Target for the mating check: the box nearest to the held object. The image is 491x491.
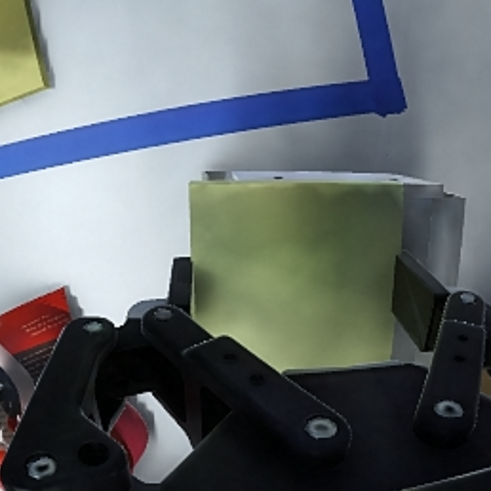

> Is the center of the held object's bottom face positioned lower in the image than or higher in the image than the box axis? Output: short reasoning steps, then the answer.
Leading end at (295, 280), box at (339, 328)
Gap along the axis ≈ 4.5 mm
Pushed straight on, it lands at (293, 277)
Its miss has a component of 53.6 px toward the top of the picture
Scale that way ≈ 2.36 px/mm
Offset = 53.6 / 2.36 = 22.7 mm
Answer: Higher
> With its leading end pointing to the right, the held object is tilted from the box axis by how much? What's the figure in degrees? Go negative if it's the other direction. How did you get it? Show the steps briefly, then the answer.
Leading end at (295, 280)
10 mm back along its center line: (300, 289)
If it were straight, that would be at (300, 289)
The difference has a component of 0.3 px to the left
At about 2.74 px/mm, that's 0.3 / 2.74 = 0.1 mm
Its rear end leans asin(0.1 / 10) = 1° that way, so its leading end points to the right
Answer: +1
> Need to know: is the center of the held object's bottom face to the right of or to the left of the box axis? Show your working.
Leading end at (295, 280), box at (339, 328)
Gap along the axis ≈ 4.5 mm
Pushed straight on, it lands at (293, 277)
Its miss has a component of 50.3 px to the left
Scale that way ≈ 2.43 px/mm
Offset = 50.3 / 2.43 = 20.7 mm
Answer: Left
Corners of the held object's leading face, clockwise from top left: (190, 180), (396, 180), (380, 363), (194, 372)
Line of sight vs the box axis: 29°
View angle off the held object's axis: 21°
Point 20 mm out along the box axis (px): (354, 349)
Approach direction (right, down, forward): [-0.04, -0.17, 0.98]
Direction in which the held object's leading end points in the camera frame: [-0.03, -0.17, 0.98]
